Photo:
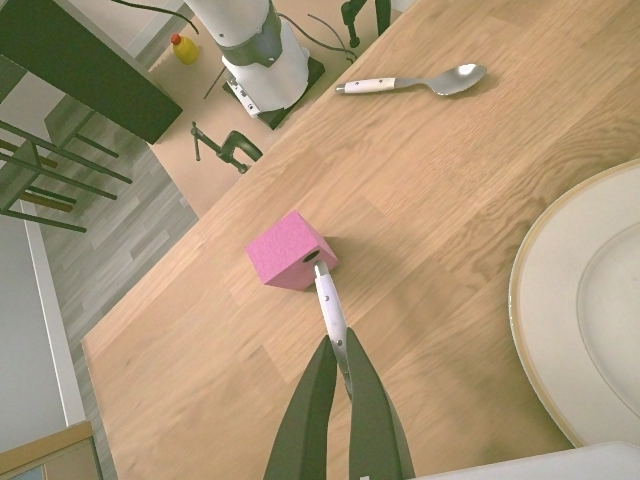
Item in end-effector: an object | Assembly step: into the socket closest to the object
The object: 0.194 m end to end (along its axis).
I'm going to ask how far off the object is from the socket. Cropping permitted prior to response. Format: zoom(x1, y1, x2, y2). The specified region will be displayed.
zoom(280, 230, 380, 330)
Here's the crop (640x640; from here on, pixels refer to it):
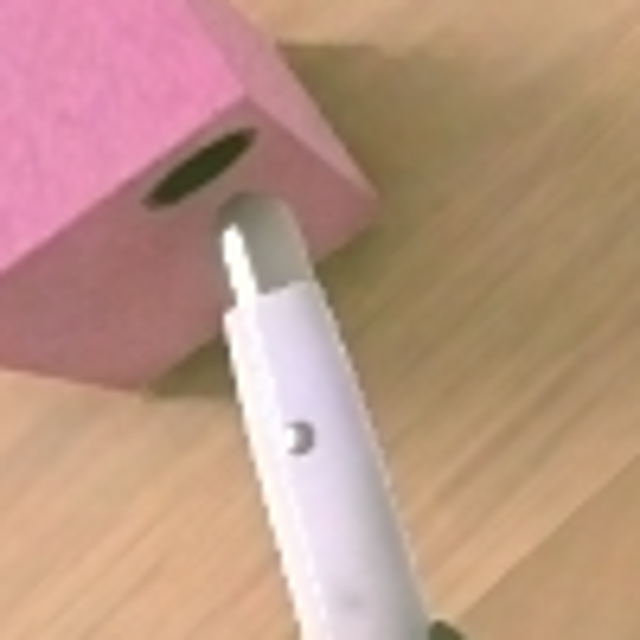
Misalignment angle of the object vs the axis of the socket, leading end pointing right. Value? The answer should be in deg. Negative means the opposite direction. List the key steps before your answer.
Leading end at (240, 193)
50 mm back along its center line: (353, 575)
If it were straight, that would be at (456, 526)
The difference has a component of 112.6 px left
At about 8.44 px/mm, that's 112.6 / 8.44 = 13.3 mm
Its back end leans asin(13.3 / 50) = 15° that way, so its leading end points right
Answer: +15
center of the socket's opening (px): (201, 168)
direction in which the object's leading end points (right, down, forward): [-0.27, -0.87, 0.41]
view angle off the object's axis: 70°
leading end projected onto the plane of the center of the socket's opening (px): (221, 163)
